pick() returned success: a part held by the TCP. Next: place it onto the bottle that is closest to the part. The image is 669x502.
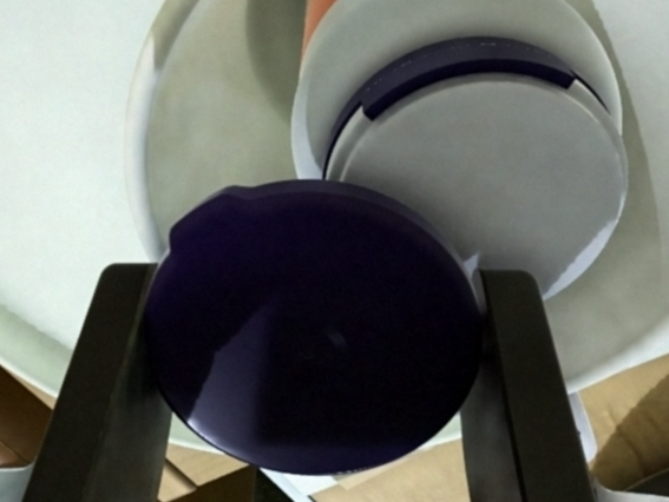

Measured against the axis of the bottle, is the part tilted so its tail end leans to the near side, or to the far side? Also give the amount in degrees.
near side, 7°
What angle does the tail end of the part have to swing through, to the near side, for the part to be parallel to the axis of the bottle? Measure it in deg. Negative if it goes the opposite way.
-7
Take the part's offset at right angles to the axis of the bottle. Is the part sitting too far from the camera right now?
Yes
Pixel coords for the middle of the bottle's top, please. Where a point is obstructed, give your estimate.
[476, 214]
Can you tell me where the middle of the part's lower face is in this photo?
[307, 325]
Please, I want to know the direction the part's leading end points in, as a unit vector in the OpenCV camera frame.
[0.08, -0.43, 0.90]
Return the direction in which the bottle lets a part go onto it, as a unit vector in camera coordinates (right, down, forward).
[0.07, -0.53, 0.84]
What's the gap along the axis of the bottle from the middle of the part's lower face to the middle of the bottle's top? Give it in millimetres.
13.1 mm
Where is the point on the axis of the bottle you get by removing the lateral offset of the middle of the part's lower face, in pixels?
[497, 276]
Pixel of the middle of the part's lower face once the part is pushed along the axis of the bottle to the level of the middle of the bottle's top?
[310, 261]
